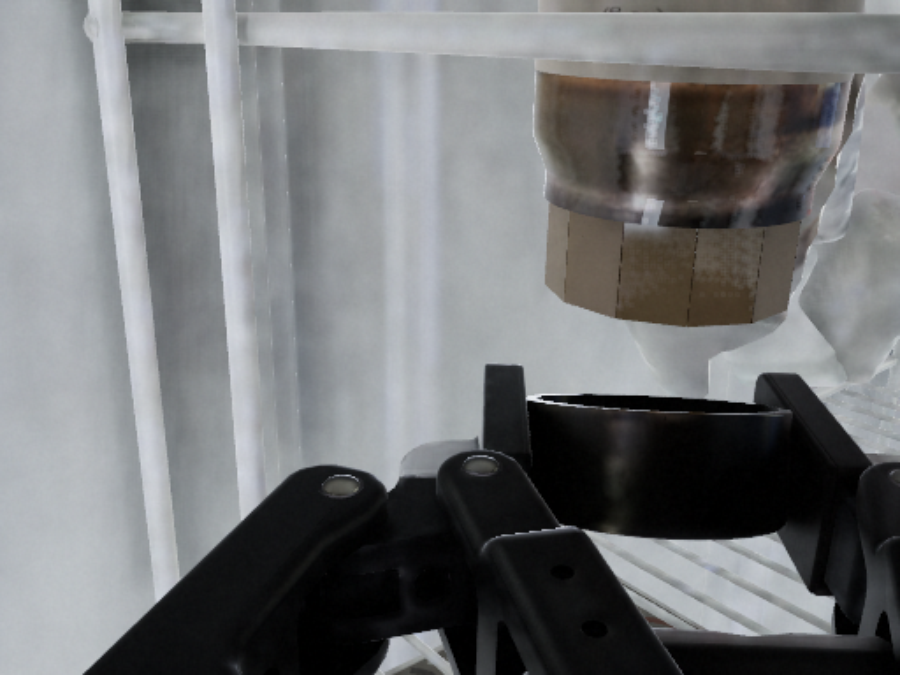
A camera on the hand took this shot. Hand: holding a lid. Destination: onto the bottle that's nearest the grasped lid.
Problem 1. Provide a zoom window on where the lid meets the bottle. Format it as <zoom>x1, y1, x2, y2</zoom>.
<zoom>430, 140, 900, 610</zoom>
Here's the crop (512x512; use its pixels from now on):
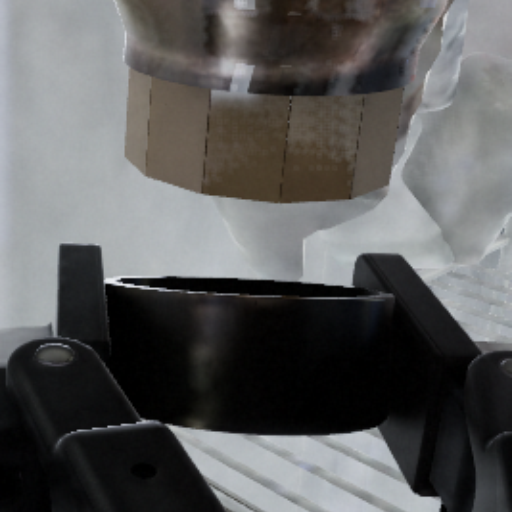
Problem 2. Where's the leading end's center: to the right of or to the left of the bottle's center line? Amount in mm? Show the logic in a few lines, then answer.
Leading end at (243, 285), bottle at (255, 162)
Gap along the axis ≈ 20.0 mm
Pushed straight on, it lands at (256, 162)
Its miss has a component of 0.6 px to the right
Scale that way ≈ 6.89 px/mm
Offset = 0.6 / 6.89 = 0.1 mm
Answer: Right, 0.1 mm
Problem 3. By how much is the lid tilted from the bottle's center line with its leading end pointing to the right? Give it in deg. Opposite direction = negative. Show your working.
Leading end at (243, 285)
10 mm back along its center line: (241, 350)
If it were straight, that would be at (238, 343)
The difference has a component of 4.0 px to the right
At about 6.53 px/mm, that's 4.0 / 6.53 = 0.6 mm
Its tail end leans asin(0.6 / 10) = 3° that way, so its leading end points to the left
Answer: -3
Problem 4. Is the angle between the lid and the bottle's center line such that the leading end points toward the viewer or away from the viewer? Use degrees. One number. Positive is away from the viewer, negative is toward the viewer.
19
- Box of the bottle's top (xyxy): [127, 130, 389, 202]
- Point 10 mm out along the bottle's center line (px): (249, 225)
